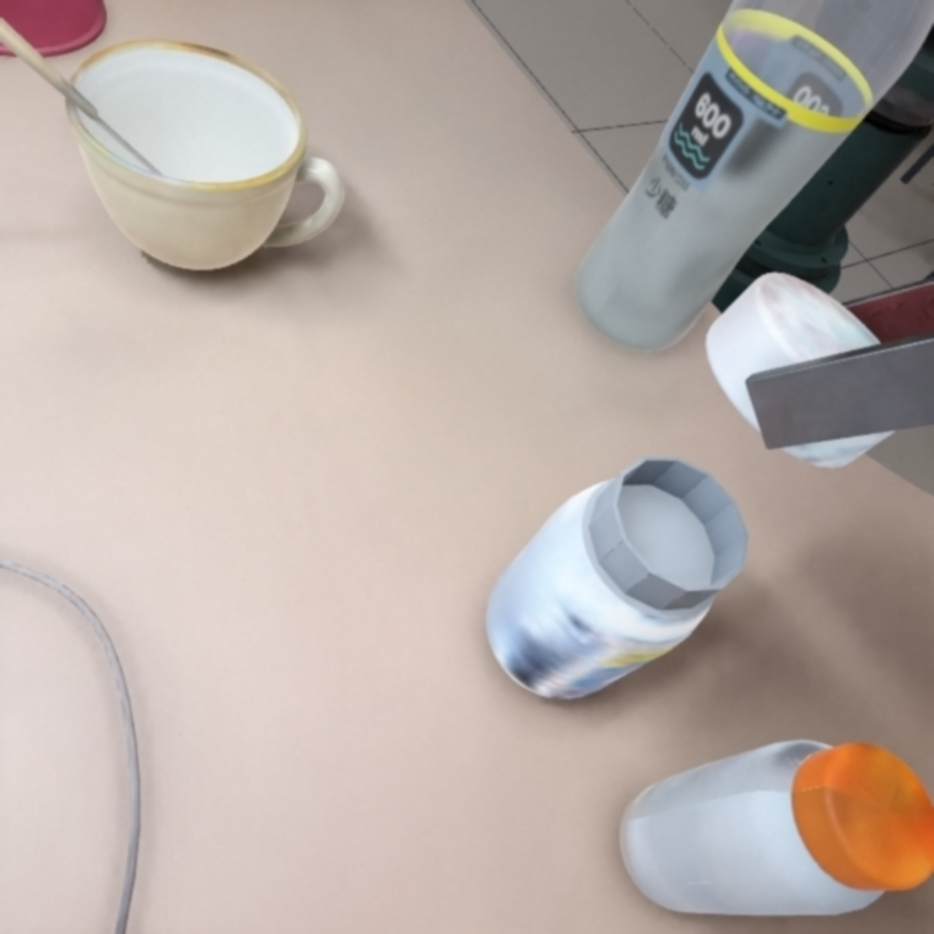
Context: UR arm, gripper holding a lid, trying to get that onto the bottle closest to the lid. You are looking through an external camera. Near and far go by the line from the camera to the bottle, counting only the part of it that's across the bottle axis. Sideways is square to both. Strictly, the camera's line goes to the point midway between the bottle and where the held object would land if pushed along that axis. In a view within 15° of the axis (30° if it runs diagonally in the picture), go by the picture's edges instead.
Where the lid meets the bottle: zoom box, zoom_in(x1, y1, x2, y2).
zoom_in(514, 280, 934, 700)
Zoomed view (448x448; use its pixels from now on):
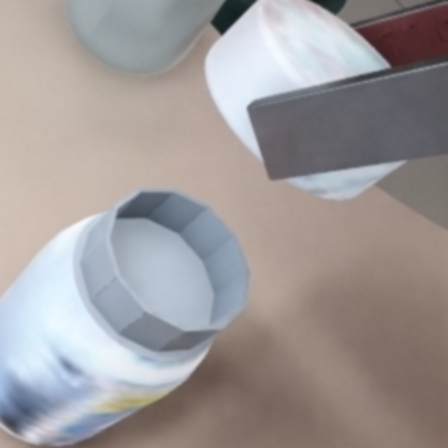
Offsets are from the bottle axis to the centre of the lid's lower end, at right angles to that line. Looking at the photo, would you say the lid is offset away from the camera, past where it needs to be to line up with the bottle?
Yes
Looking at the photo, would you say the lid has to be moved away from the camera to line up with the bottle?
No
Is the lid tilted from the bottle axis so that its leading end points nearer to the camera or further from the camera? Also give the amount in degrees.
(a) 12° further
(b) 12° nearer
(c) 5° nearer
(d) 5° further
b
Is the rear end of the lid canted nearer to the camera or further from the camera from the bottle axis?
Further
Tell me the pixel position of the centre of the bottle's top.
(179, 256)
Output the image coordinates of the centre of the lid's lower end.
(282, 119)
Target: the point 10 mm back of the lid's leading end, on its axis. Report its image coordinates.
(313, 93)
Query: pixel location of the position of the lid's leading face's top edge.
(213, 47)
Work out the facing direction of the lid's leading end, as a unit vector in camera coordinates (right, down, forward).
[-0.46, 0.56, 0.69]
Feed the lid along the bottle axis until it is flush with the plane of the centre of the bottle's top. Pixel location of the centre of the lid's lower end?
(196, 197)
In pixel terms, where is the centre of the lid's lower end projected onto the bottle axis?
(268, 182)
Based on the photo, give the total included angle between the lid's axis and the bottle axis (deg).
12
